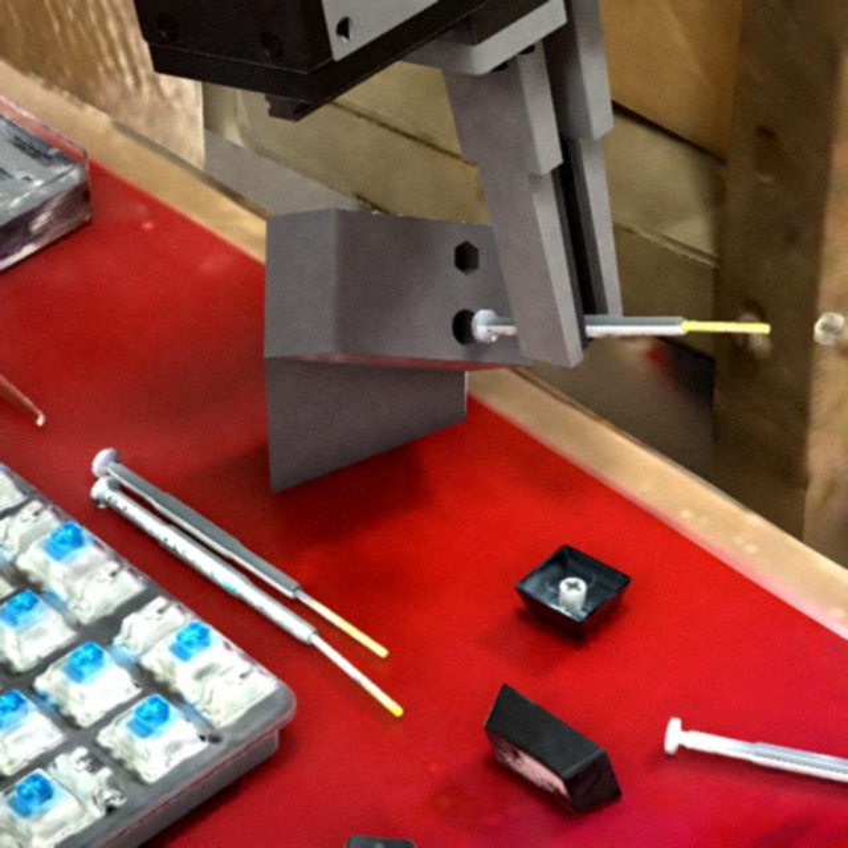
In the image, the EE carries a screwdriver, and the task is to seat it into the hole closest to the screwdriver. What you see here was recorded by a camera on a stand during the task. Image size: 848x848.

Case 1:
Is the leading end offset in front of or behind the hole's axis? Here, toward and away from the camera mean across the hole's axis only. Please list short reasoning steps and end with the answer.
Leading end at (482, 326), hole at (466, 327)
Gap along the axis ≈ 0.3 mm
Pushed straight in, it lands at (481, 326)
Its miss has a component of 15.3 px away from the viewer
Scale that way ≈ 3.59 px/mm
Offset = 15.3 / 3.59 = 4.3 mm
Answer: behind
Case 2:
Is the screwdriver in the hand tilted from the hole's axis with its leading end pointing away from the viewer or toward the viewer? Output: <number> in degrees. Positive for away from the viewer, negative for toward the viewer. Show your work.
Leading end at (482, 326)
50 mm back along its center line: (654, 327)
If it were straight, that would be at (640, 313)
The difference has a component of 12.9 px away from the viewer
At about 3.62 px/mm, that's 12.9 / 3.62 = 3.6 mm
Its back end leans asin(3.6 / 50) = 4° that way, so its leading end points toward the viewer
Answer: -4
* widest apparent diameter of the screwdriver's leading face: 33 px
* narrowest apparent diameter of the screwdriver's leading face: 23 px
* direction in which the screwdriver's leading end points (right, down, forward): [-0.68, -0.02, 0.73]
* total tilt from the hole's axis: 5°
